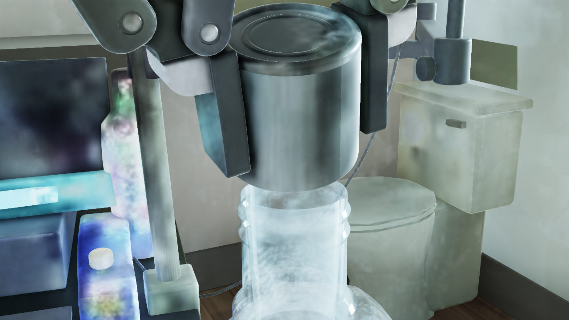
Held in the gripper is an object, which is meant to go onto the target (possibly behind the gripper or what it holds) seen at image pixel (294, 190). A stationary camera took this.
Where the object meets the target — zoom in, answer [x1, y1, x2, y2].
[130, 10, 440, 320]
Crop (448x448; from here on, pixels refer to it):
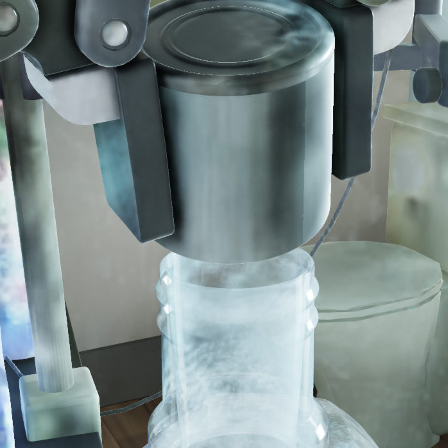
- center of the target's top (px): (237, 260)
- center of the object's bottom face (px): (232, 202)
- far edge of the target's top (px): (236, 235)
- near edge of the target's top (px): (237, 290)
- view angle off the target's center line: 69.4 degrees
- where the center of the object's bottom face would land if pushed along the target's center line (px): (233, 257)
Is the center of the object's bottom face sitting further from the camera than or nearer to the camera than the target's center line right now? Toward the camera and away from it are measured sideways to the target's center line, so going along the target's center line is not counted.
further
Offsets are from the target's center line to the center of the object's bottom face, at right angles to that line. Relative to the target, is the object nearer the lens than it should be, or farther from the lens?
Farther
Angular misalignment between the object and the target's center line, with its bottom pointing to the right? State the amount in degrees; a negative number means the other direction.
0.4
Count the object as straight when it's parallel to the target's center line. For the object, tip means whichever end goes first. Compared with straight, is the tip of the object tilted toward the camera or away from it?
The tip is tilted 20.4° away from the camera.
